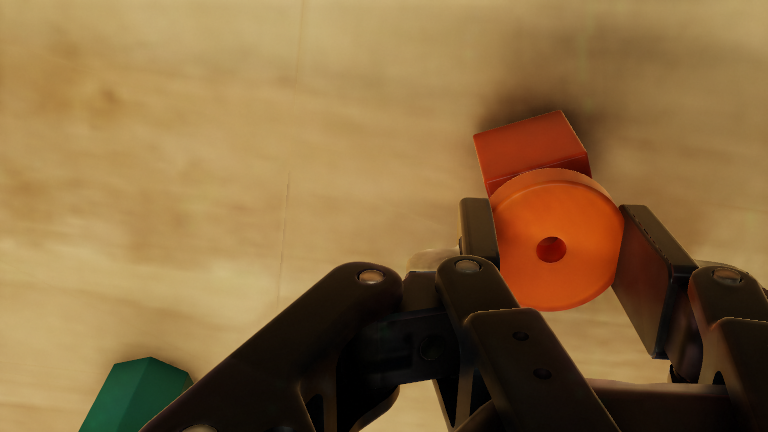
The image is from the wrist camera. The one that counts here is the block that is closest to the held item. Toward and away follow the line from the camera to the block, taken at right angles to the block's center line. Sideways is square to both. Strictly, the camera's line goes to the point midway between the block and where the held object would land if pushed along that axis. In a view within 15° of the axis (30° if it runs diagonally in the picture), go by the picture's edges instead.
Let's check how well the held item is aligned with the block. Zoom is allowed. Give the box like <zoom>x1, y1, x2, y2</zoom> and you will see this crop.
<zoom>410, 100, 630, 320</zoom>
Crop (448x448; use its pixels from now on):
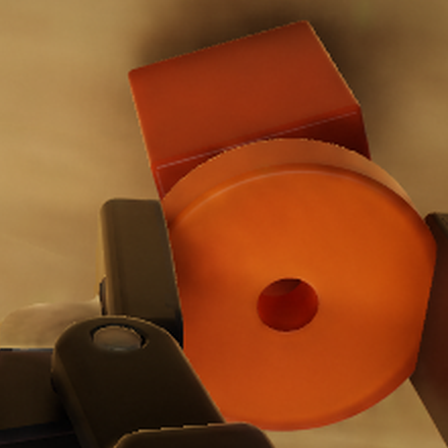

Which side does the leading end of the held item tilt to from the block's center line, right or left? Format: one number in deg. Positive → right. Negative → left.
1

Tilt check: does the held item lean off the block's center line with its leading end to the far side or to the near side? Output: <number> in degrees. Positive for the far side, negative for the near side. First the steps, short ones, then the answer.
If it were straight, the held item would be seen about 34° from end-on
It's seen about 27° from end-on
Its tail end leans 34 - 27 = 7° to the near side, so its leading end points to the far side
=> 7

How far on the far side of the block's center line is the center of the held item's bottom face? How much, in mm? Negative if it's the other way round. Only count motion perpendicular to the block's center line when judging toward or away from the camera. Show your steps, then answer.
Leading end at (278, 270), block at (280, 240)
Gap along the axis ≈ 9.3 mm
Pushed straight on, it lands at (264, 234)
Its miss has a component of 10.9 px to the near side
Scale that way ≈ 6.24 px/mm
Offset = 10.9 / 6.24 = 1.7 mm
=> -1.7
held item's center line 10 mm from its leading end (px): (291, 306)
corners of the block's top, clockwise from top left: (149, 167), (363, 105), (404, 309), (206, 361)
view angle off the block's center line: 33°
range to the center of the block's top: 18.5 cm
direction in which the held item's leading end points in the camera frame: [0.07, -0.41, 0.91]
